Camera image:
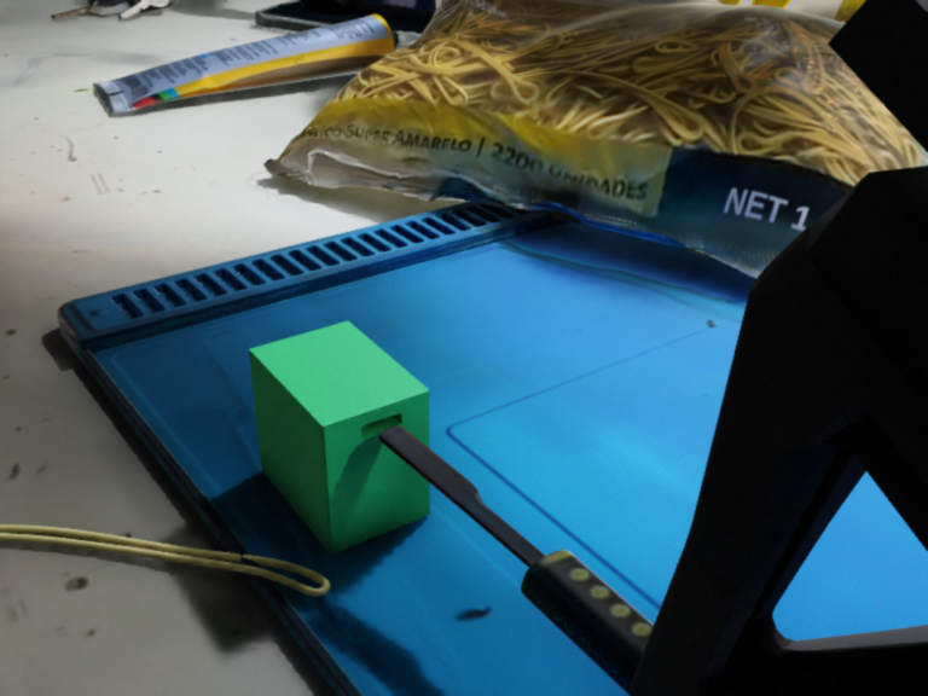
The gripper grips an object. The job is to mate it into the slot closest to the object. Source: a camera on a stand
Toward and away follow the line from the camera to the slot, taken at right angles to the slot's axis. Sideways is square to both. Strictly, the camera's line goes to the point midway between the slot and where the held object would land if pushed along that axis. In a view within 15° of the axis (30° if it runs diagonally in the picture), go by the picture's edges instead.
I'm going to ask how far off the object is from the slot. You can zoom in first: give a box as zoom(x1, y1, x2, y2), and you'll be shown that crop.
zoom(310, 330, 490, 510)
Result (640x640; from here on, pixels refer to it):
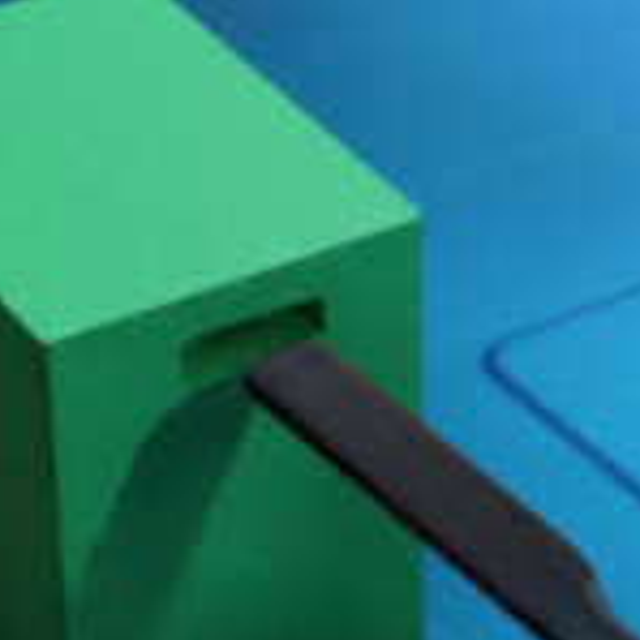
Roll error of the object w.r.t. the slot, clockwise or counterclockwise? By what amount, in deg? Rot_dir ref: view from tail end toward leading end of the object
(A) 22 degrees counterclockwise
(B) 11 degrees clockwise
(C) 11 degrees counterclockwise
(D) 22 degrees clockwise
B
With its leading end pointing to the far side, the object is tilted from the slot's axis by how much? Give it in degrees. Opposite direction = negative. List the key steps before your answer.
Leading end at (271, 352)
20 mm back along its center line: (503, 561)
If it were straight, that would be at (468, 540)
The difference has a component of 44.3 px to the far side
At about 13.1 px/mm, that's 44.3 / 13.1 = 3.4 mm
Its tail end leans asin(3.4 / 20) = 10° that way, so its leading end points to the near side
So: -10
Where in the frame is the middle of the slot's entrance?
(252, 337)
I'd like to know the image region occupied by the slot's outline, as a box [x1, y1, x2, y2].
[179, 298, 324, 380]
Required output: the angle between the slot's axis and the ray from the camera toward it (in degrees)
43
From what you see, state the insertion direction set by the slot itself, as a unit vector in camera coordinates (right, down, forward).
[-0.55, -0.42, 0.72]
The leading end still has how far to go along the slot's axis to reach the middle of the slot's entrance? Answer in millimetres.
2.3 mm
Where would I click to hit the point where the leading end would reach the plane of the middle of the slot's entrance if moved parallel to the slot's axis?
(250, 332)
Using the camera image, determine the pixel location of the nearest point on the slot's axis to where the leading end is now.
(273, 357)
